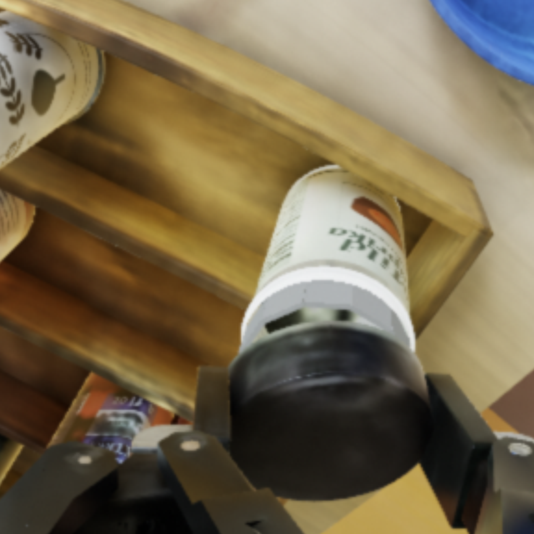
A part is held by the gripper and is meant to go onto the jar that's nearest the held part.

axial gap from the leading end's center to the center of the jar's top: 7.5 mm
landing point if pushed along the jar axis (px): [324, 377]
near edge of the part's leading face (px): [335, 319]
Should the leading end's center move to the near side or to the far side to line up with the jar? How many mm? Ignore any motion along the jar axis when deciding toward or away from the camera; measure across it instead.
far side, 0.4 mm
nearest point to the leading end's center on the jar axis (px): [321, 395]
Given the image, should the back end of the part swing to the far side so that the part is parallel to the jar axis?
no
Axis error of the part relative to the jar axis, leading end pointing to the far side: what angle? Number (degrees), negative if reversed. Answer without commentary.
-12
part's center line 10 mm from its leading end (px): [326, 426]
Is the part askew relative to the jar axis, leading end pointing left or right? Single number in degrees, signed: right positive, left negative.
-10
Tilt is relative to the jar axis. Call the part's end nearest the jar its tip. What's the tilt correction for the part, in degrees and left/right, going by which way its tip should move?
10° right
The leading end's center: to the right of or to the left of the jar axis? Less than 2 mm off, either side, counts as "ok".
ok
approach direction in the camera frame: [0.22, -0.54, 0.81]
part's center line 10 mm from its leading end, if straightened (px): [319, 420]
